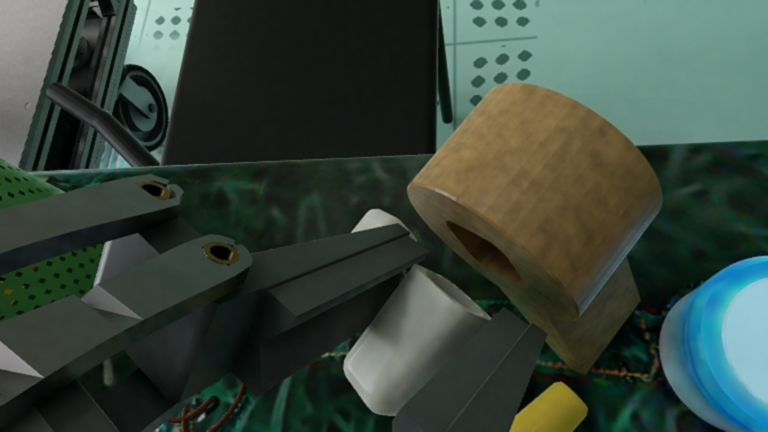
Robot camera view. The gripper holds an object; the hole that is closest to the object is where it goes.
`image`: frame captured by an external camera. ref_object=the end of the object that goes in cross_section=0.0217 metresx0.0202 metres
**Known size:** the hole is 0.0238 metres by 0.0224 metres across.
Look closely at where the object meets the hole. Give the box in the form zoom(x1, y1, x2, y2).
zoom(360, 160, 630, 430)
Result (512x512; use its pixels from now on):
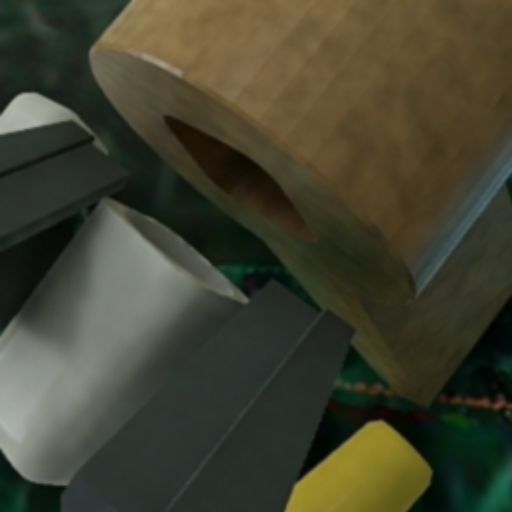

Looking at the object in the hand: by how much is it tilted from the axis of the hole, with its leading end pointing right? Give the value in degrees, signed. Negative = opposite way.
-3

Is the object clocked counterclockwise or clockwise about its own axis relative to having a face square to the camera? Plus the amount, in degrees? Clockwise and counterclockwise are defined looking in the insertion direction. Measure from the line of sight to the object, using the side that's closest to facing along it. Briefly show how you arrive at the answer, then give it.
Across its leading end, its midline runs from (132, 209) to (229, 294)
Square to the camera, that would run from (119, 205) to (239, 295)
So it's rolled about 31° counterclockwise
So: Counterclockwise, 31 degrees

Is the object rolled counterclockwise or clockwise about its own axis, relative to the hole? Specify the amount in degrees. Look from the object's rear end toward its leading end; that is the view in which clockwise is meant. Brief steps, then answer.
Across its leading end, its midline runs from (132, 209) to (229, 294)
Matched to the hole, that would run from (137, 211) to (224, 292)
So it's rolled about 7° clockwise
So: Clockwise, 7 degrees

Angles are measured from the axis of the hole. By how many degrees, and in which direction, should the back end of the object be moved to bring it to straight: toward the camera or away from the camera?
15°, toward the camera

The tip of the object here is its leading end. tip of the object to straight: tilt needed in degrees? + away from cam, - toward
+15°

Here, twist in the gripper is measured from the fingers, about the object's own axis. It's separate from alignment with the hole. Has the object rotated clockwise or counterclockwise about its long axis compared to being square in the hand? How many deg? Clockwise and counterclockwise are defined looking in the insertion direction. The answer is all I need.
Counterclockwise, 22 degrees

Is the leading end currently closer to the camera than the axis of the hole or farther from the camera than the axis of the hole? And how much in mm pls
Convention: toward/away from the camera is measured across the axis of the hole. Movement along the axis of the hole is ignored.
Closer, 4.9 mm

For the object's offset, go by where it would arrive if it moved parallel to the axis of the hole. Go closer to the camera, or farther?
Farther.

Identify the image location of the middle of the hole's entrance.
(238, 178)

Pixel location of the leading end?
(178, 249)

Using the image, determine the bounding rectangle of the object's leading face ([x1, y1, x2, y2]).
[90, 188, 265, 309]

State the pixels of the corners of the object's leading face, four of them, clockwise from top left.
(90, 188), (170, 227), (265, 309), (188, 277)

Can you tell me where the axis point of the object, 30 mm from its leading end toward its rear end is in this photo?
(51, 421)

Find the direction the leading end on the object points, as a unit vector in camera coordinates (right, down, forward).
[0.58, -0.81, -0.10]

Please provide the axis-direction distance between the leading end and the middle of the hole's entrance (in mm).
14.0 mm

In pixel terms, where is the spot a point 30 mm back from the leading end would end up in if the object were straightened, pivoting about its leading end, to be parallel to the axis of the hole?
(36, 425)

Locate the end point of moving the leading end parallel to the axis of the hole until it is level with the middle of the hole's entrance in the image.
(242, 171)
